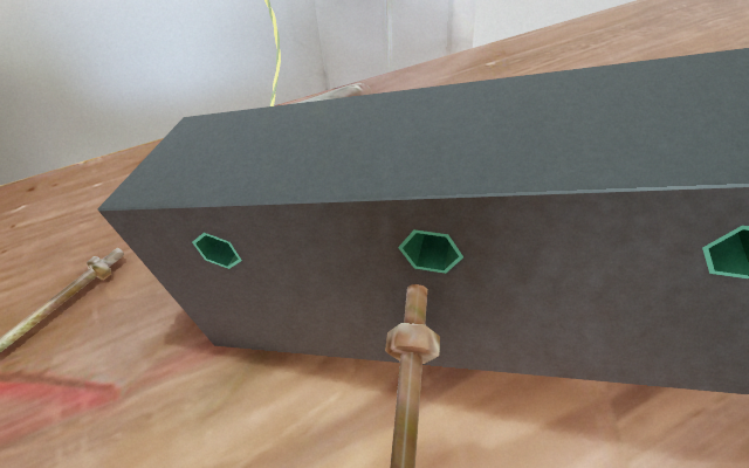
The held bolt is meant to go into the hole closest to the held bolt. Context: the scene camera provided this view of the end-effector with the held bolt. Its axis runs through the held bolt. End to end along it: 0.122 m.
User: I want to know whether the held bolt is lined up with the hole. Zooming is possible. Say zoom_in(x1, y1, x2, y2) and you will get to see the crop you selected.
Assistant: zoom_in(210, 138, 540, 468)
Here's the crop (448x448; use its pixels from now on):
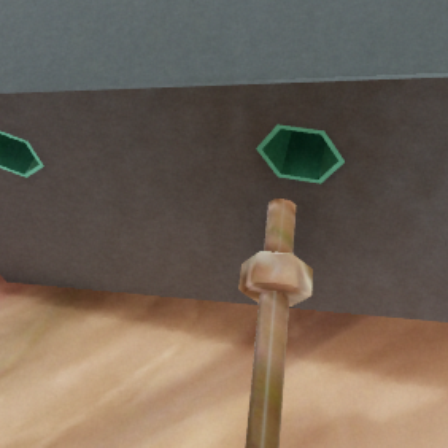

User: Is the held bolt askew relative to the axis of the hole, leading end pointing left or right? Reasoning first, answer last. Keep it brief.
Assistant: Leading end at (282, 205)
30 mm back along its center line: (265, 403)
If it were straight, that would be at (237, 386)
The difference has a component of 32.0 px right
At about 7.65 px/mm, that's 32.0 / 7.65 = 4.2 mm
Its back end leans asin(4.2 / 30) = 8° that way, so its leading end points left
=> left

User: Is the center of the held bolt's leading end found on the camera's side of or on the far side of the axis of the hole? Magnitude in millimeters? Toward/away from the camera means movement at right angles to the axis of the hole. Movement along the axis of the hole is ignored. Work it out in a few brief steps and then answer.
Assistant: Leading end at (282, 205), hole at (299, 155)
Gap along the axis ≈ 15.5 mm
Pushed straight in, it lands at (299, 136)
Its miss has a component of 17.9 px towards the camera
Scale that way ≈ 3.76 px/mm
Offset = 17.9 / 3.76 = 4.8 mm
=> camera's side, 4.8 mm

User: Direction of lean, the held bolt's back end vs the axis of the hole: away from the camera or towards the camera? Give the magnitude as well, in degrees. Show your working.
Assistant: If it were straight, the held bolt would be seen about 53° from end-on
It's seen about 62° from end-on
Its back end leans 62 - 53 = 9° away from the camera, so its leading end points towards the camera
=> away, 9°
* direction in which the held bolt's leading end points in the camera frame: [0.12, -0.83, 0.55]
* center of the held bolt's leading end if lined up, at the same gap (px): (283, 223)
